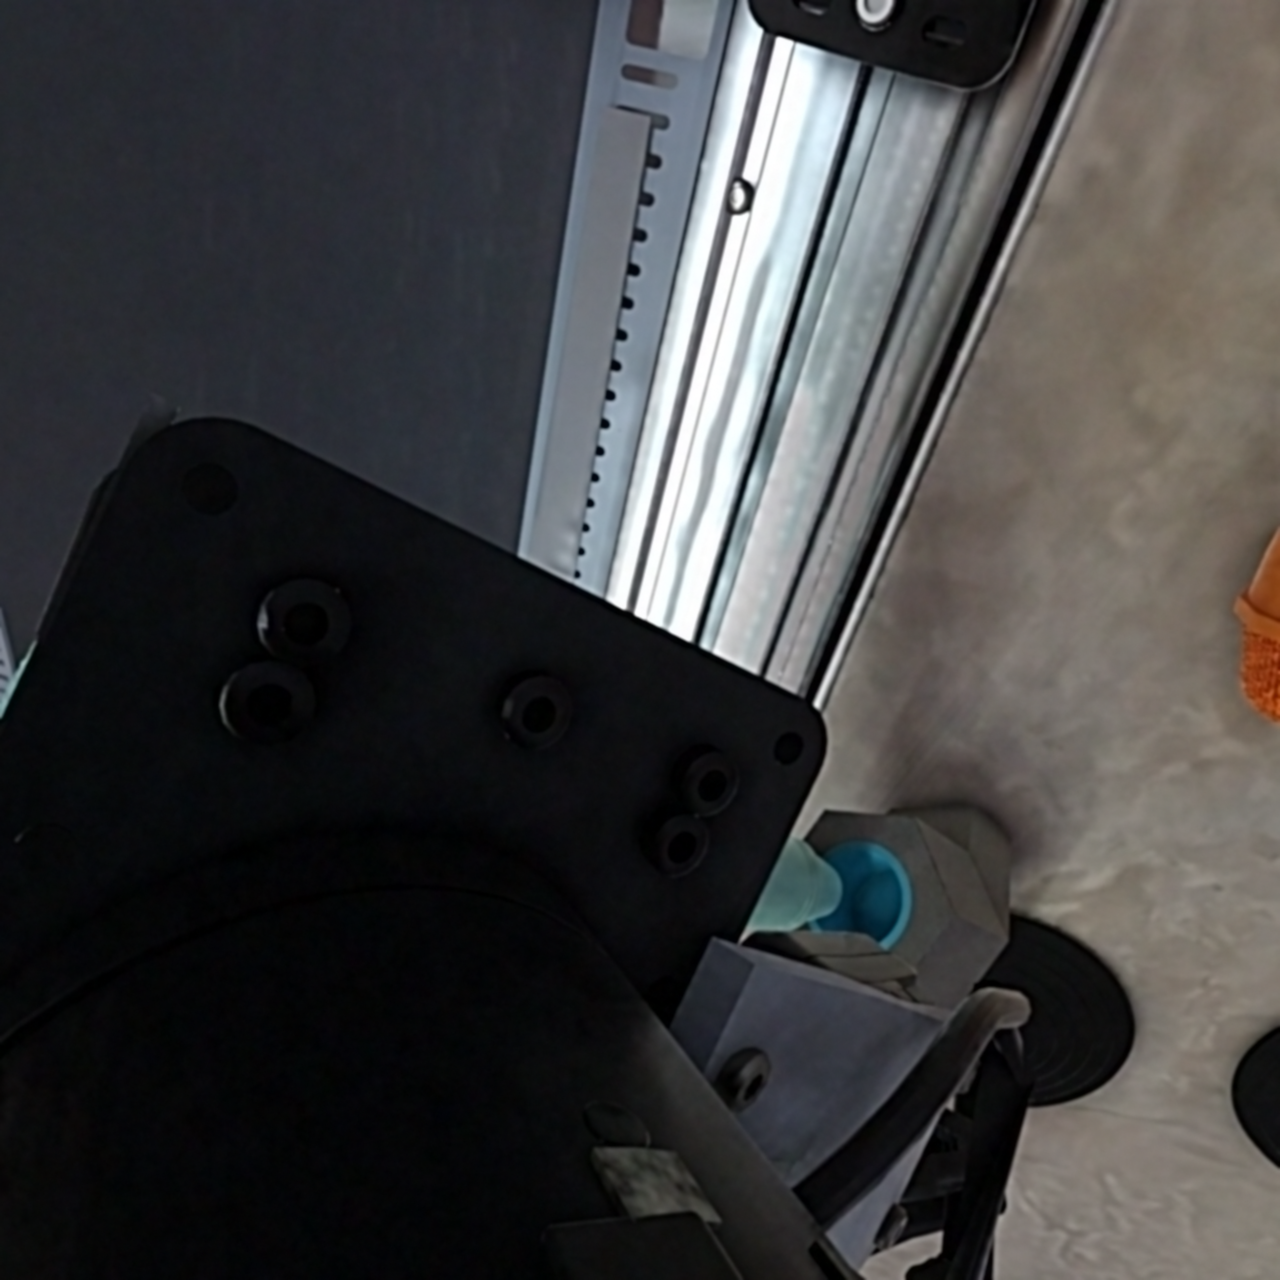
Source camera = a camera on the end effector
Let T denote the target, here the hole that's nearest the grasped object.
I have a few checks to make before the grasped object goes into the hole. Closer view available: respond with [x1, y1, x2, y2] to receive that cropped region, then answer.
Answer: [700, 790, 930, 1020]
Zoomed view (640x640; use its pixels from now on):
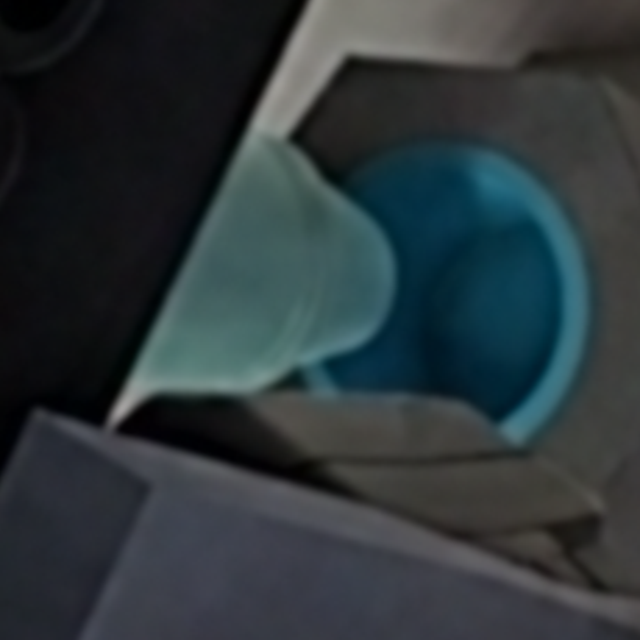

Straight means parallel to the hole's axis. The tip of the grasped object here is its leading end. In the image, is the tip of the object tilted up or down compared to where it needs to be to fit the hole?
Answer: up

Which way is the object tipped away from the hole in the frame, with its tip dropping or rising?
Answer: rising

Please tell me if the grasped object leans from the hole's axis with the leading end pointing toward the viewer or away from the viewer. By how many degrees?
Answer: 2° away

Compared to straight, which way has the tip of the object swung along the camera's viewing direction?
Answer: Away from the camera

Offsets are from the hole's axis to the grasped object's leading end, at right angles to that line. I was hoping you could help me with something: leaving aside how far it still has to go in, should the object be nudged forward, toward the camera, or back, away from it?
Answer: forward

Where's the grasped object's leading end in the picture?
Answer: [334, 277]

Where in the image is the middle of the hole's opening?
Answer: [432, 301]

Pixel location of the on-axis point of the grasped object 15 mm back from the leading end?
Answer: [273, 264]

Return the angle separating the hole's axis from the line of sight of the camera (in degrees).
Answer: 27

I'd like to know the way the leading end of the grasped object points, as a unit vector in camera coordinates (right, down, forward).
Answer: [0.62, 0.30, 0.73]

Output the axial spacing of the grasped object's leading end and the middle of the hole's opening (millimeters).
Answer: 1

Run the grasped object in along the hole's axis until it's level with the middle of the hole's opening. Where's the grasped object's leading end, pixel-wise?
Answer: [338, 278]

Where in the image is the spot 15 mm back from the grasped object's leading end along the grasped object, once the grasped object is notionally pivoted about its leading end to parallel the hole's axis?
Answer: [274, 251]

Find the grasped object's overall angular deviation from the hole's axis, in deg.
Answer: 6
